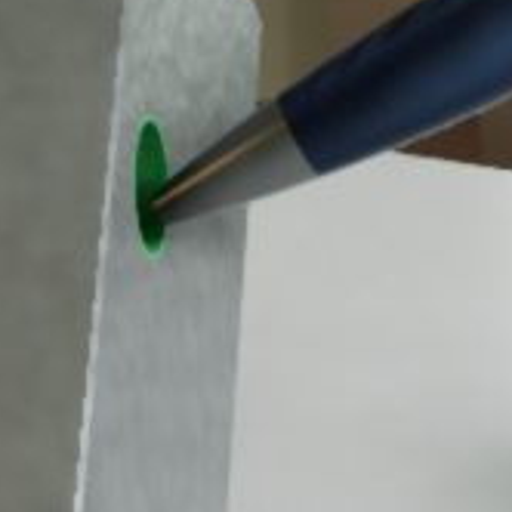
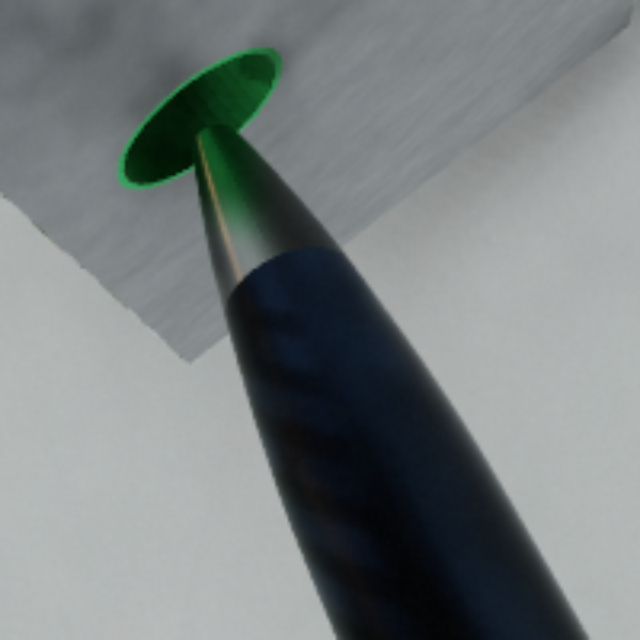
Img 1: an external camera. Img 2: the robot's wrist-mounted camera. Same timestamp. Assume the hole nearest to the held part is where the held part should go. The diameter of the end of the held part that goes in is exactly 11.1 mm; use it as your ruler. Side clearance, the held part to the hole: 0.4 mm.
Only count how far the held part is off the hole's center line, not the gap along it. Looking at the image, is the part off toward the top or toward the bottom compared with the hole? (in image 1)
It's off toward the bottom of the image.
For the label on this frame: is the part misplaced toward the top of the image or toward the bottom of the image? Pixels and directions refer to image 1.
Bottom
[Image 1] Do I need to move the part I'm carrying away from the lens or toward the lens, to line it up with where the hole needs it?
I need to move it away from the lens.
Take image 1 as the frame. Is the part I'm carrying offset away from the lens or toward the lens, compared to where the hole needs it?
It's offset toward the lens.
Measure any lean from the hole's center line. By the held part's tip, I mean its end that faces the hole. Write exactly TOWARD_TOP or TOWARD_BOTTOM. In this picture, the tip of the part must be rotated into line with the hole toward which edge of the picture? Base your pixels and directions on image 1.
TOWARD_TOP
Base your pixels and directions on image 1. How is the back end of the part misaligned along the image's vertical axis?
Tilted up
